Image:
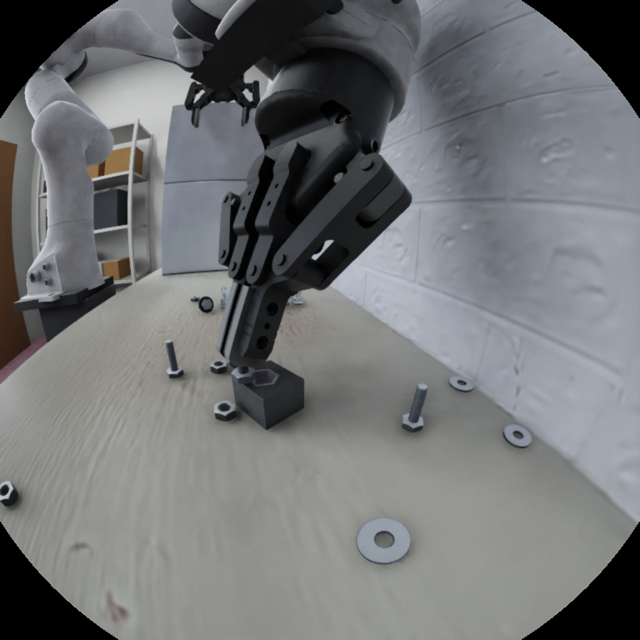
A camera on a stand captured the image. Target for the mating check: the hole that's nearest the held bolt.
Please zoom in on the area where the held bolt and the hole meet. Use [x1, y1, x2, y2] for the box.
[160, 290, 290, 420]
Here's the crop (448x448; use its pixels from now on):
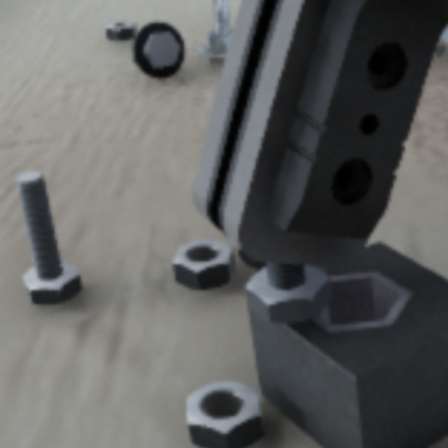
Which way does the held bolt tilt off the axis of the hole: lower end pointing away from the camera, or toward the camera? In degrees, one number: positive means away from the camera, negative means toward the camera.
-1.3
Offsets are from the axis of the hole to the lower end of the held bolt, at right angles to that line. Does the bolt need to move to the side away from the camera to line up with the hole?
Yes
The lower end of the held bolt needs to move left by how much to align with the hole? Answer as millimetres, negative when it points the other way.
-10
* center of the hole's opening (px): (353, 300)
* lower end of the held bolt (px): (290, 303)
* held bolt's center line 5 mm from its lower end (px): (286, 275)
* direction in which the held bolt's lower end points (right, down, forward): [-0.02, 0.95, 0.32]
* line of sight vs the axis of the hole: 57.8°
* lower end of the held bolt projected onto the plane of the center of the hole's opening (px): (291, 313)
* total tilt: 1.6°
